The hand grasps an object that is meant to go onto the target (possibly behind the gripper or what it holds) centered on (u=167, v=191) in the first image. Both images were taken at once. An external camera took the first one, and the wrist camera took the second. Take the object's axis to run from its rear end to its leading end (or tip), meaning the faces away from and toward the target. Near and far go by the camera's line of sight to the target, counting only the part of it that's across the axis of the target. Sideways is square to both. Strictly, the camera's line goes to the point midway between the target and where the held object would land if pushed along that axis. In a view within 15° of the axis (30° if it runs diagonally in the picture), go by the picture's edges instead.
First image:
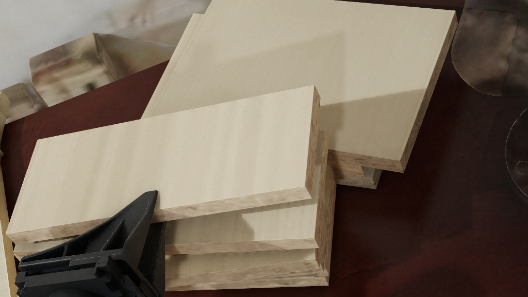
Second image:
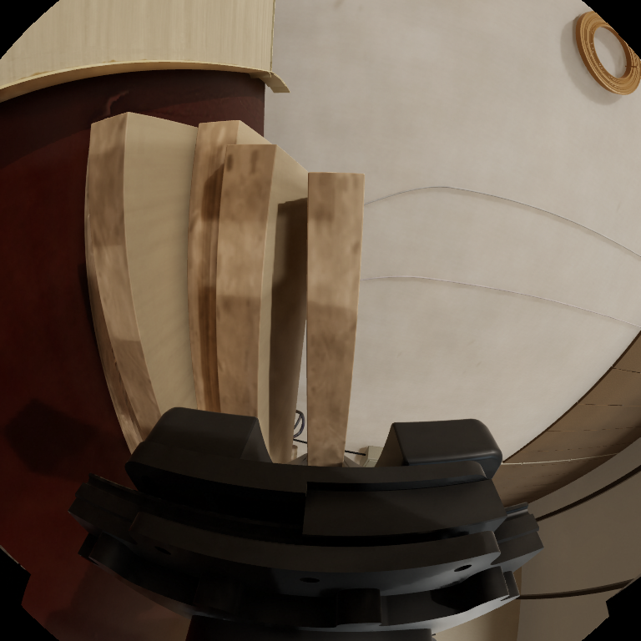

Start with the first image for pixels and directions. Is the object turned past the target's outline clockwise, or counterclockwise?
counterclockwise
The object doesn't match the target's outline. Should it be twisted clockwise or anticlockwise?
clockwise
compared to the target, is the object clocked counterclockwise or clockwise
counterclockwise
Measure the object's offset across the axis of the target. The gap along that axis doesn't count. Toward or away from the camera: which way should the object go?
Toward the camera
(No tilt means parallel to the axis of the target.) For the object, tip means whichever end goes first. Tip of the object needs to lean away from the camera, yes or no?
Yes
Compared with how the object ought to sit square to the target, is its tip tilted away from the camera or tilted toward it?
Toward it
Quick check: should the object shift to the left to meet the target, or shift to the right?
It should shift to the left.
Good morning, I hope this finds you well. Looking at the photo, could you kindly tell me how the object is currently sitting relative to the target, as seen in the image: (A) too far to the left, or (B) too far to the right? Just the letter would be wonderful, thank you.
B
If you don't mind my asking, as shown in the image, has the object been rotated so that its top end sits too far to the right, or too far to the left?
Its top end sits 2° too far to the left.
